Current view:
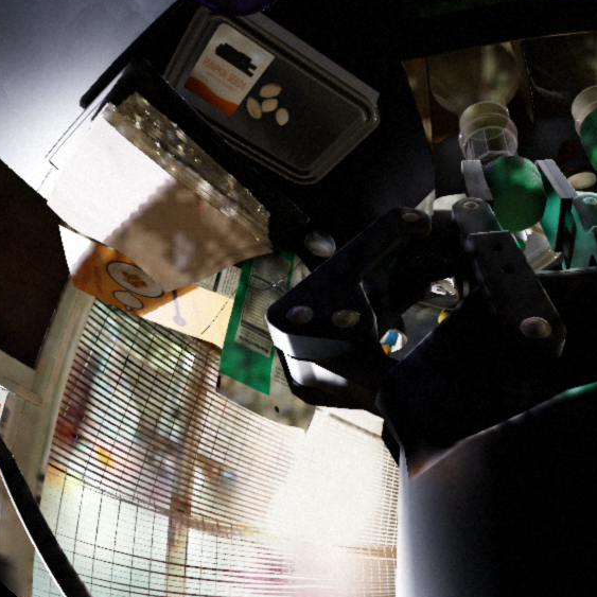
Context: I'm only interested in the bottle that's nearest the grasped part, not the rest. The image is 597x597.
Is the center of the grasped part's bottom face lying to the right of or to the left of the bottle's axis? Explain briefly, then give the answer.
Leading end at (508, 180), bottle at (494, 168)
Gap along the axis ≈ 4.7 mm
Pushed straight on, it lands at (506, 172)
Its miss has a component of 10.6 px right
Scale that way ≈ 2.46 px/mm
Offset = 10.6 / 2.46 = 4.3 mm
Final answer: Right
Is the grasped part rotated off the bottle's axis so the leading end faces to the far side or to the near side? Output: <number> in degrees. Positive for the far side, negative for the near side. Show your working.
If it were straight, the grasped part would be seen about 48° from end-on
It's seen about 41° from end-on
Its tail end leans 48 - 41 = 7° to the near side, so its leading end points to the far side
Final answer: 7
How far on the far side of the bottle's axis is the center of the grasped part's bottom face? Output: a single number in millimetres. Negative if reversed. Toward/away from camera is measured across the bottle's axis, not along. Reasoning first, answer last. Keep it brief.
Leading end at (508, 180), bottle at (494, 168)
Gap along the axis ≈ 4.7 mm
Pushed straight on, it lands at (506, 172)
Its miss has a component of 6.0 px to the far side
Scale that way ≈ 1.69 px/mm
Offset = 6.0 / 1.69 = 3.6 mm
Final answer: 3.6
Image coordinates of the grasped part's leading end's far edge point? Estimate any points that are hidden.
(512, 202)
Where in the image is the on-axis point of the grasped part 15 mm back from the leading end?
(514, 206)
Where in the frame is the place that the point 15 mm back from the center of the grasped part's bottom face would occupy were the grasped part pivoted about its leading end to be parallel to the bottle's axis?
(514, 209)
